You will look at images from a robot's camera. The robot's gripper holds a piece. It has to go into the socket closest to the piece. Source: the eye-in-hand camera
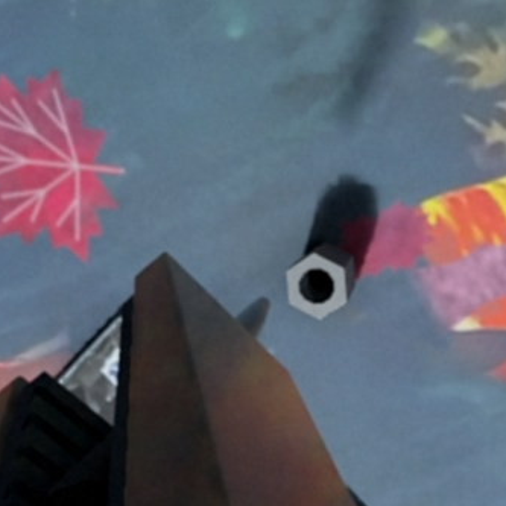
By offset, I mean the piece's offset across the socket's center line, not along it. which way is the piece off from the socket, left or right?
left
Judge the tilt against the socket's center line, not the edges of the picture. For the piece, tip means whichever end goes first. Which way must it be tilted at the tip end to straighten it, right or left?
right
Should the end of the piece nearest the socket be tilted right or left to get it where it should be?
right
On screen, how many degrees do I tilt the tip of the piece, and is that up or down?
4°, up
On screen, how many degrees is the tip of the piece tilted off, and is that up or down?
4°, down
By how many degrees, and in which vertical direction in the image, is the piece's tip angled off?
4° down
